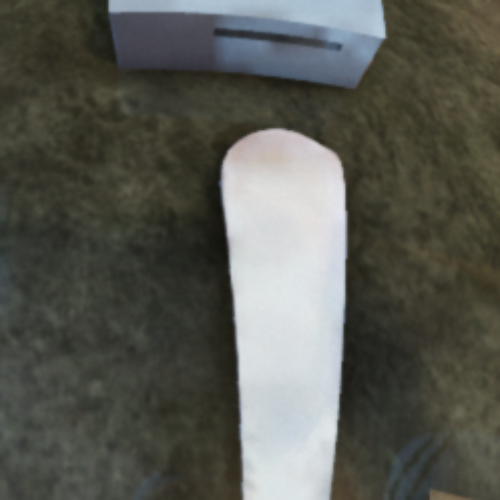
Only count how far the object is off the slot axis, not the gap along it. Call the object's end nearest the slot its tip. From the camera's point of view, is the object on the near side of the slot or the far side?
The far side.
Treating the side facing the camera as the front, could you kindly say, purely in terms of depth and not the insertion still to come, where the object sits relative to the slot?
Behind it
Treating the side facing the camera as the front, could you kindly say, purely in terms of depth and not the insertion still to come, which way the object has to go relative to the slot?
Toward the front
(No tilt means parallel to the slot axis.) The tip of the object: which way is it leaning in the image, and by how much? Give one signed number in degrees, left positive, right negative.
2°
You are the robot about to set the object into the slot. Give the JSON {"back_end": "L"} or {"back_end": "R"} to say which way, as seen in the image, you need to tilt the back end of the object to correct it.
{"back_end": "L"}
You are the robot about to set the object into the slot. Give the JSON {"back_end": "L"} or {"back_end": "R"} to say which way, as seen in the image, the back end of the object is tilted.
{"back_end": "R"}
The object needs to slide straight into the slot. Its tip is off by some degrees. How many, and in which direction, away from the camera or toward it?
8 degrees, away from the camera.
